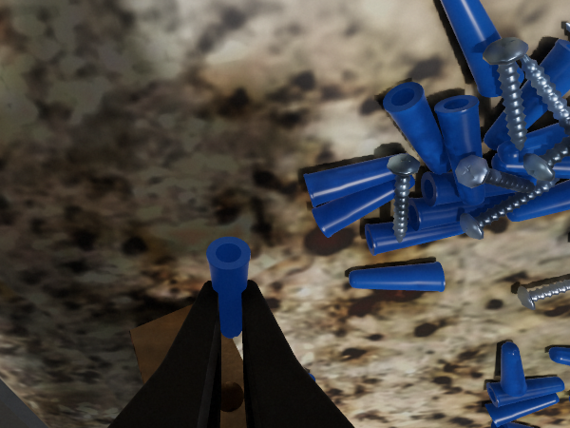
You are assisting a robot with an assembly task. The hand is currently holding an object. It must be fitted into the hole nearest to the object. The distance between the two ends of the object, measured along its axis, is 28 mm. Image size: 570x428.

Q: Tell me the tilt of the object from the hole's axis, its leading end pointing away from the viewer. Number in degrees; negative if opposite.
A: 0
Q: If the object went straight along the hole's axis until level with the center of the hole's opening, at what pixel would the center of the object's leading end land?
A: [243, 394]
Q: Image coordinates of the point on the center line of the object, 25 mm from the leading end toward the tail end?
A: [228, 262]
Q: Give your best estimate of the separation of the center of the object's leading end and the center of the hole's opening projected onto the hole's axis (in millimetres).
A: 32.7 mm
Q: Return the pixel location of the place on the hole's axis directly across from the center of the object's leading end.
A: [214, 333]
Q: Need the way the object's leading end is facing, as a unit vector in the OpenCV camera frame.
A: [0.04, 0.80, 0.59]
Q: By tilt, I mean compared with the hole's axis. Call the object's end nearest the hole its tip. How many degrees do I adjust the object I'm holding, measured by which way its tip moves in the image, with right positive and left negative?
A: 5°
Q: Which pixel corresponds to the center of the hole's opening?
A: [228, 396]
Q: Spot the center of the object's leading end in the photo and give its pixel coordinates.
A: [231, 331]
